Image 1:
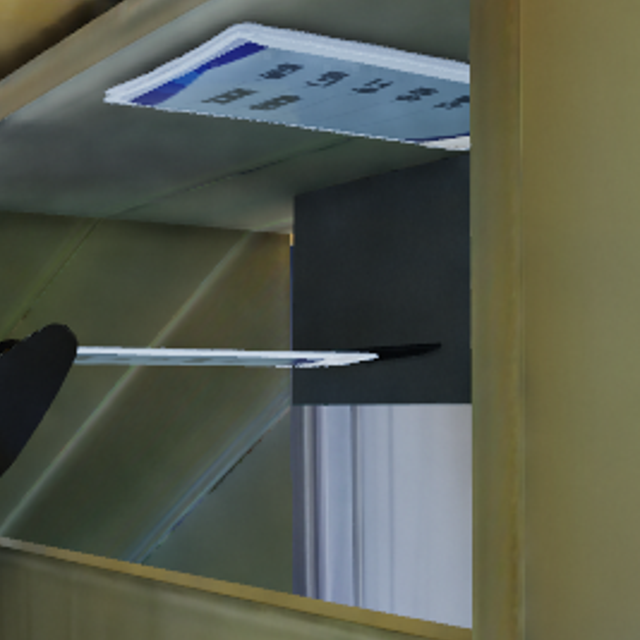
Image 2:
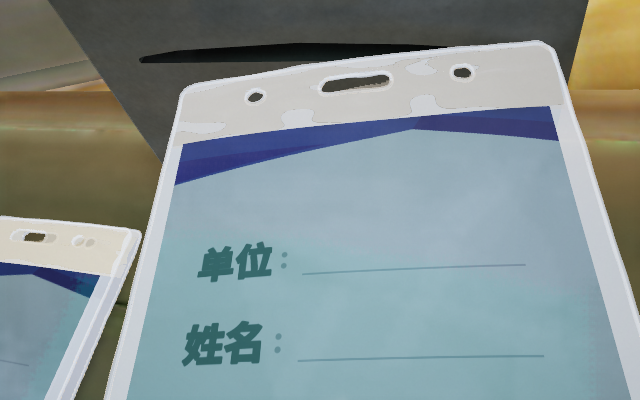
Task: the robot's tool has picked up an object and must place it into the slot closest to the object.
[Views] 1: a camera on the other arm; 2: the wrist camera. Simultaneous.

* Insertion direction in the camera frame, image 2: [0.19, -0.83, 0.53]
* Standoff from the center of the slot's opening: 5.7 mm
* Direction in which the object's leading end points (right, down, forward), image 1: [0.89, -0.01, 0.46]
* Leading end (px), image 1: (337, 361)
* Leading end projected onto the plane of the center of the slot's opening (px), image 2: (359, 42)
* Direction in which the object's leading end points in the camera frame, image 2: [0.03, -0.83, 0.56]
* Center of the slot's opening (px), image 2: (289, 52)
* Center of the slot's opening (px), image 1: (375, 354)
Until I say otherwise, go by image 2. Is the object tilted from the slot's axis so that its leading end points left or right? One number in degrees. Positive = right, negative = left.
-9
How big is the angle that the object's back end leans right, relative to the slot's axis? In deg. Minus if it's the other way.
9
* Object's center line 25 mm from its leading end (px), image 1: (270, 360)
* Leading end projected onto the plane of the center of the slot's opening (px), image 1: (350, 362)
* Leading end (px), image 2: (355, 61)
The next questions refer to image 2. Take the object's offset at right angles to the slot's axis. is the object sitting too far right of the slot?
yes
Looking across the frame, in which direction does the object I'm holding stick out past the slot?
To the right.
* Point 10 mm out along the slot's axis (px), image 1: (351, 353)
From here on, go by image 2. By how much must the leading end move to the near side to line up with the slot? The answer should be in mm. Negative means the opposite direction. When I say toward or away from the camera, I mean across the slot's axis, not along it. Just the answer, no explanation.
-8.2
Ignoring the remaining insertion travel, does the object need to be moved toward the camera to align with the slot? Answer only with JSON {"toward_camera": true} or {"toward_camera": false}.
{"toward_camera": false}
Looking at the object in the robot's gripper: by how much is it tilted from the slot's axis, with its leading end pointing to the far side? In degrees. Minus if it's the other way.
3
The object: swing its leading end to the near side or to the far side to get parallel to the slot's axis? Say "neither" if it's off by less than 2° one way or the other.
Near side
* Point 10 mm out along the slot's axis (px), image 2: (278, 85)
